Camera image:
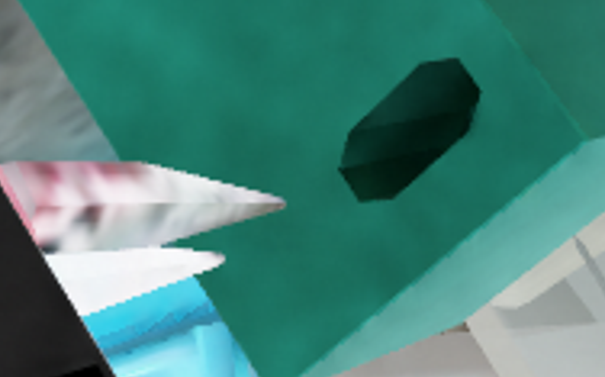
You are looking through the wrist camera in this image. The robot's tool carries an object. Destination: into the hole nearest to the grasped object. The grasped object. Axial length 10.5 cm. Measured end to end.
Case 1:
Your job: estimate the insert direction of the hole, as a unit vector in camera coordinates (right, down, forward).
[0.62, -0.15, 0.77]

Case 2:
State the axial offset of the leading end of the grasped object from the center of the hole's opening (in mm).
26.3 mm

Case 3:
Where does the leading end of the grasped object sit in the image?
(251, 231)

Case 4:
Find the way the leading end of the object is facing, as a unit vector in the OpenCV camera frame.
[0.67, -0.05, 0.74]

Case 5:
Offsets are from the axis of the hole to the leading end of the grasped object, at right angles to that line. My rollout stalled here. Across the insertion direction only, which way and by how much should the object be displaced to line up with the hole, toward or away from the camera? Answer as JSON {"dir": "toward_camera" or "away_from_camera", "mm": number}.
{"dir": "toward_camera", "mm": 5.9}

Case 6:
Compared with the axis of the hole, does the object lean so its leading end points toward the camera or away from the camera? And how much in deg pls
toward, 2°

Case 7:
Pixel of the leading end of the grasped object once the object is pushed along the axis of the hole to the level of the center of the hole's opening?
(379, 198)

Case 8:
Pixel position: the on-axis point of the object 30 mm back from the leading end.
(47, 247)

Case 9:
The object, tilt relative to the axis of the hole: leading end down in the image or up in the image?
down

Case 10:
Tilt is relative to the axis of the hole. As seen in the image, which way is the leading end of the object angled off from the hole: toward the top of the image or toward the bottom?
bottom

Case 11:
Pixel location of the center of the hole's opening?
(406, 131)
